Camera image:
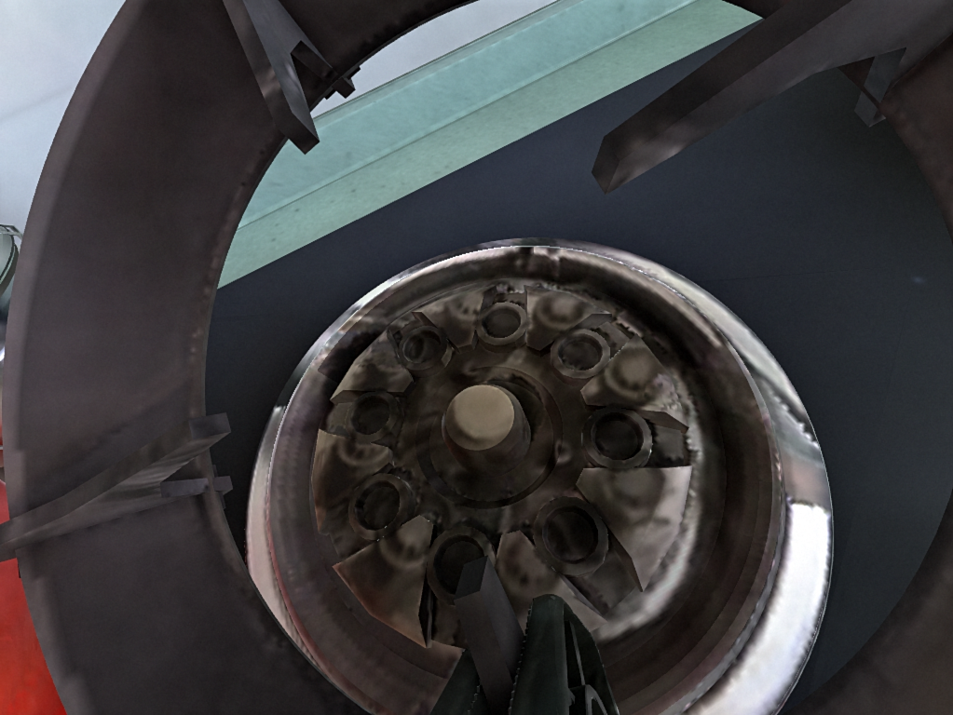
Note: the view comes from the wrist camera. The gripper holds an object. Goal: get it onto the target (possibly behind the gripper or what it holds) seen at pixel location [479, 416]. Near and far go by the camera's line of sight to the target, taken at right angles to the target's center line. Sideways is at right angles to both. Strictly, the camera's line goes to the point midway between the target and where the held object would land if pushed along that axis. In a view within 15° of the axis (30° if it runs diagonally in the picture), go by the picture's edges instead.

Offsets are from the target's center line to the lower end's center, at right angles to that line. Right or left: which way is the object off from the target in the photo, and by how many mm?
Right, 6 mm
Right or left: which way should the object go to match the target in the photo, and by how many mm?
Left, 6 mm
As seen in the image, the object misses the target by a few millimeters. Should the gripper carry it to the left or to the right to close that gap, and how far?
To the left, 6 mm
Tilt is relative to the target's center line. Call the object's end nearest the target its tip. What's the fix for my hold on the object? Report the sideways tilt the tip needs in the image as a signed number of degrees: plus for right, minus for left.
-20°
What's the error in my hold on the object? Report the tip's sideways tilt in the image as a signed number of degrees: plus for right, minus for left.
20°
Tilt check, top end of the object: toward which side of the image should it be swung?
Right
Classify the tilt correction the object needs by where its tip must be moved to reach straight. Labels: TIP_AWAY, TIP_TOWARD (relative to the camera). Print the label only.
TIP_TOWARD
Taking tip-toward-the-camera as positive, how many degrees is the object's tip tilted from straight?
-18 degrees
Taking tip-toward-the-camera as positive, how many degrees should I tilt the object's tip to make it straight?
18 degrees
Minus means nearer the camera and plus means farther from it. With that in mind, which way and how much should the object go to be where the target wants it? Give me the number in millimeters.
-1 mm
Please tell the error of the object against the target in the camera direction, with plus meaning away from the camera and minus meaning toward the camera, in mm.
+1 mm
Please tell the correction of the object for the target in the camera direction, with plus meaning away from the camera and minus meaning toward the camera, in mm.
-1 mm
